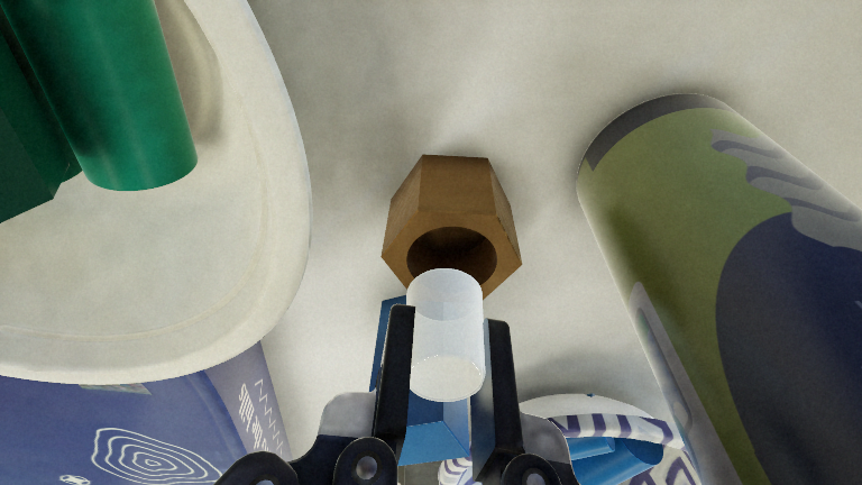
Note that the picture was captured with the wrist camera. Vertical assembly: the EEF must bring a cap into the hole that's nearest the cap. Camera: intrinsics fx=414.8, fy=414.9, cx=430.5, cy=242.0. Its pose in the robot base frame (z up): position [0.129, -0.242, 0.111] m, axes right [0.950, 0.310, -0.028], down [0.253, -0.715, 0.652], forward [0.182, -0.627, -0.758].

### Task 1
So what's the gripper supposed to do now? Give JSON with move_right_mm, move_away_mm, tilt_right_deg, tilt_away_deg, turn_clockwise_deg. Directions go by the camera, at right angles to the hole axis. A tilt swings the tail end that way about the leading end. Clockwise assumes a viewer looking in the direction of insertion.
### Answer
{"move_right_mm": 2.4, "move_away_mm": -14.2, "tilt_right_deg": -1, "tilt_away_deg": 4, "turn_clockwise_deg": 0}
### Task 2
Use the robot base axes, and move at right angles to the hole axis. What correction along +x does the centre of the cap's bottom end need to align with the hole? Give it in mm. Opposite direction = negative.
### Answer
-3
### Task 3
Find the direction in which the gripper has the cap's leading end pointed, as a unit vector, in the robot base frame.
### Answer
[0.01, -0.06, -1.00]
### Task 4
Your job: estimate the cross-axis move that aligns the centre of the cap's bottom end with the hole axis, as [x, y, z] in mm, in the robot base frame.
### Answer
[-2.5, 14.1, 0.0]
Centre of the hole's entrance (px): (451, 261)
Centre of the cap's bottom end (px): (444, 296)
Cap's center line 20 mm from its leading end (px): (444, 345)
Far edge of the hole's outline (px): (451, 292)
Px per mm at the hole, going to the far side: 2.4
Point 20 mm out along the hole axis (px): (452, 313)
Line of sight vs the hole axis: 43 deg
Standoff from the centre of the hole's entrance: 1 mm
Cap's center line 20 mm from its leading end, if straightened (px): (444, 348)
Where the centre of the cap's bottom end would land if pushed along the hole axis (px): (444, 293)
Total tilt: 4 deg
